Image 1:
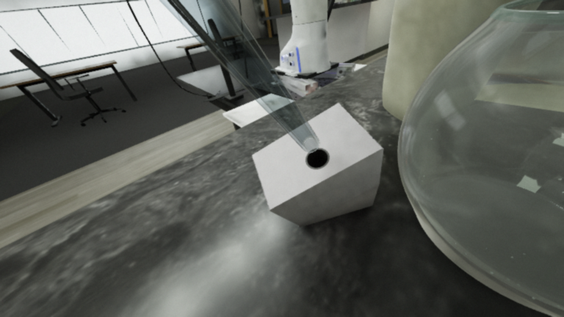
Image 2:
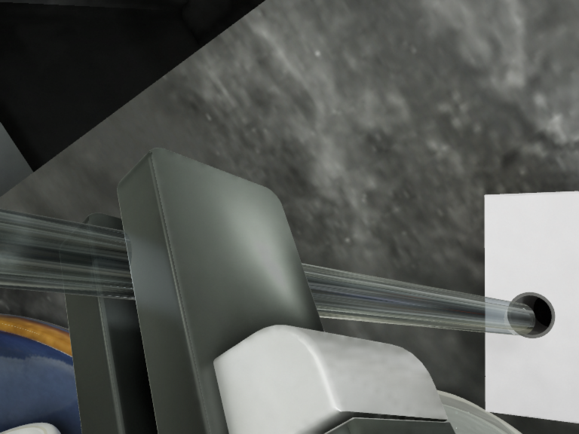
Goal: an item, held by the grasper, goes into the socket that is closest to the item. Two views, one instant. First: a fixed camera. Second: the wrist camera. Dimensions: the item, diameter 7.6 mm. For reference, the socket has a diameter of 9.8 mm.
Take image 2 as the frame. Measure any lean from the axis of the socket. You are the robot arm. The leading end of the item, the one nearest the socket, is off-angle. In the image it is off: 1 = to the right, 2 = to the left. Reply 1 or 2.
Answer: 1

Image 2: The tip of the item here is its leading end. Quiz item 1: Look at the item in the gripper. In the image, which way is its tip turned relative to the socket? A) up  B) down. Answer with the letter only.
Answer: B

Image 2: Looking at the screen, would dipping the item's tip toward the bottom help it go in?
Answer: No
